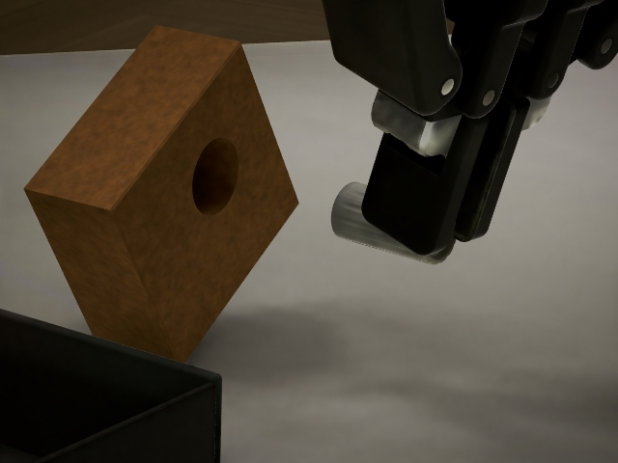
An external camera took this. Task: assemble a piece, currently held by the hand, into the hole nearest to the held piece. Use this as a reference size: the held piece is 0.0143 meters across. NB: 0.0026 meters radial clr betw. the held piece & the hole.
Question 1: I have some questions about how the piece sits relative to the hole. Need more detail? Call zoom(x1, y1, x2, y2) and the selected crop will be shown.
zoom(140, 30, 380, 270)
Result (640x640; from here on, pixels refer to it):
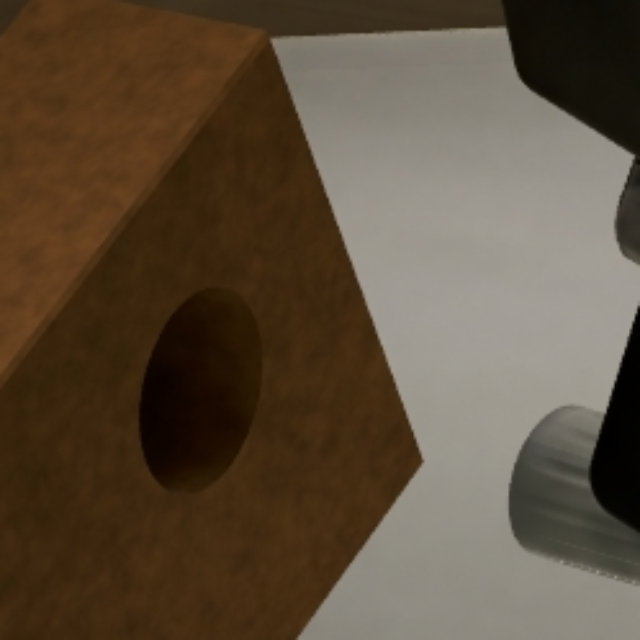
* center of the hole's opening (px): (201, 391)

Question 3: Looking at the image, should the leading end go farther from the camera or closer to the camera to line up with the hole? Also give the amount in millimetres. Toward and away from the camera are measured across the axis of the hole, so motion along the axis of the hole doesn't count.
12.4 mm closer

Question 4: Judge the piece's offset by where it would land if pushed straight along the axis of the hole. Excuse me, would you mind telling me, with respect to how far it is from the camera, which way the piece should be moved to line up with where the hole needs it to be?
Nearer the camera
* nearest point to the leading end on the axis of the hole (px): (489, 458)
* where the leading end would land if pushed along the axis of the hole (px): (271, 413)

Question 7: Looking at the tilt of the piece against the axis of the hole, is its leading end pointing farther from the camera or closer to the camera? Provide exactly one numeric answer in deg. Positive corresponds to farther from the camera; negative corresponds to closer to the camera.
+6

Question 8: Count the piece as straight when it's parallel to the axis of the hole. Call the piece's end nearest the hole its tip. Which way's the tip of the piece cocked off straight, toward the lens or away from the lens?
Away
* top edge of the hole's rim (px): (225, 287)
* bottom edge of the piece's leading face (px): (534, 556)
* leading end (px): (556, 480)

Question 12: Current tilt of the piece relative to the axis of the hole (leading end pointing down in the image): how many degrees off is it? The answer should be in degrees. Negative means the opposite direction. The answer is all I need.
-3

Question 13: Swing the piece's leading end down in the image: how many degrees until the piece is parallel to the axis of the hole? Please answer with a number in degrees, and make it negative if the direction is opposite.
+3
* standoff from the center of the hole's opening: 31.5 mm
